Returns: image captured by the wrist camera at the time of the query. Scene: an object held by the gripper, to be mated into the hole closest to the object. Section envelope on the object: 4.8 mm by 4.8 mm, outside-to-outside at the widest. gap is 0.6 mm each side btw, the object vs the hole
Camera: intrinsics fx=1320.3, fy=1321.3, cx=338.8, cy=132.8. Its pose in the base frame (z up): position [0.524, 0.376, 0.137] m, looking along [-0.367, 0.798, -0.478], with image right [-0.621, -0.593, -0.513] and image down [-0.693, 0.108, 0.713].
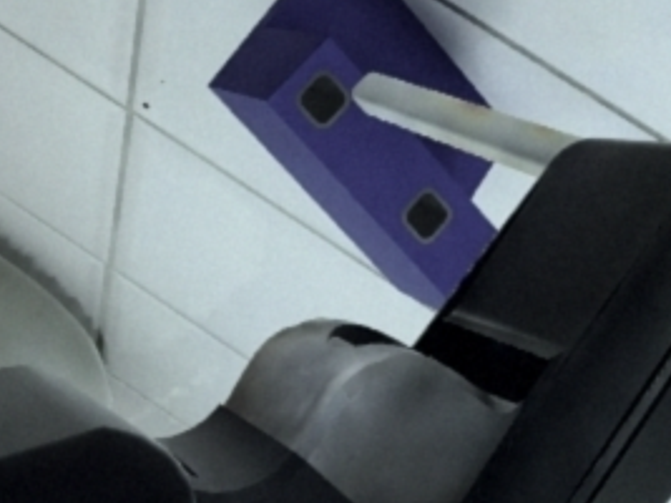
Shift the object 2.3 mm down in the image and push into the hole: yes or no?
No. Tilt the object's rear end 3° up in the image and 6° away from the camera, pivoting on its leading end. Then make that move, and push it straight in.
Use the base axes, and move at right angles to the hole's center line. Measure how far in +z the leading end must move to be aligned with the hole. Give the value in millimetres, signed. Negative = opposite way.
1.7
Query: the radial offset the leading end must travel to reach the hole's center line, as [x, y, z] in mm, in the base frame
[-1.6, 0.5, 1.7]
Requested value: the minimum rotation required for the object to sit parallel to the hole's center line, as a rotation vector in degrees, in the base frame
[6, -1, -4]
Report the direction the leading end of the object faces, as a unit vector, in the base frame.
[-0.06, 0.91, -0.40]
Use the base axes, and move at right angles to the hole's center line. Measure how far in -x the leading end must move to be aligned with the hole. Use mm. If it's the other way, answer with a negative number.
1.6
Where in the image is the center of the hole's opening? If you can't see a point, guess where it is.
x=323, y=99
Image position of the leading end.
x=371, y=93
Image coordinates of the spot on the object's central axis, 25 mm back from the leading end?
x=439, y=116
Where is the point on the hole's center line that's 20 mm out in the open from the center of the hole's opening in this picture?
x=382, y=113
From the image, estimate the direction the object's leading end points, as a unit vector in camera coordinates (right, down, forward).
[-0.30, -0.14, 0.94]
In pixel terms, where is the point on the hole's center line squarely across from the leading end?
x=370, y=110
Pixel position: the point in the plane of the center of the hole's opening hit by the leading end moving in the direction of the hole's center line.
x=324, y=83
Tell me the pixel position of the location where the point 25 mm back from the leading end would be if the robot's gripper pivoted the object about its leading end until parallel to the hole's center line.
x=462, y=111
